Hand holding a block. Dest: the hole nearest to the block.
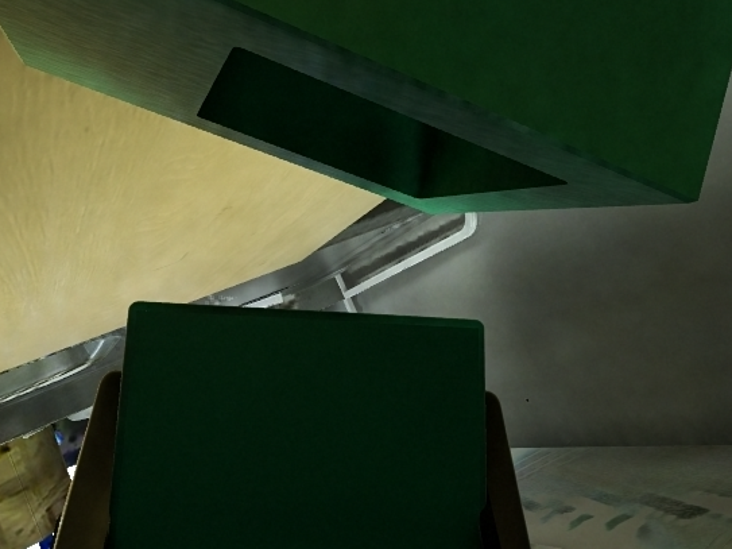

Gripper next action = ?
Tilt the block's back end 14° left and 7° away from the camera, pivoting on its leading end. Roll it 11° clockwise, as seen from its back end. Shift the block 5.4 mm toward the camera. Then guide it straight in.
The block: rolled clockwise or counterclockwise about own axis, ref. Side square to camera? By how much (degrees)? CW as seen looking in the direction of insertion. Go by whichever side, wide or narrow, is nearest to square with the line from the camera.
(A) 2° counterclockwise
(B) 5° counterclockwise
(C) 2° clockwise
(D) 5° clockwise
D
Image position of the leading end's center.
(297, 319)
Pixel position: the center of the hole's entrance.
(353, 144)
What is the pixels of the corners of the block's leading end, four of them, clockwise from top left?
(128, 299), (489, 319), (401, 331), (167, 318)
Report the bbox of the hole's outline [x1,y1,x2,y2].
[193, 44, 573, 199]
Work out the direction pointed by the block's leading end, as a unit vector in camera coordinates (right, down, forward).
[0.05, -0.98, 0.20]
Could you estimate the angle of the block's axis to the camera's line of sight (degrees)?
87°
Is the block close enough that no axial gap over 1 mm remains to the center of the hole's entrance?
no
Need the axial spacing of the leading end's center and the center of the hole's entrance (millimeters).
32.0 mm
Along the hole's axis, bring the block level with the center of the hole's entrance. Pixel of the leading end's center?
(350, 150)
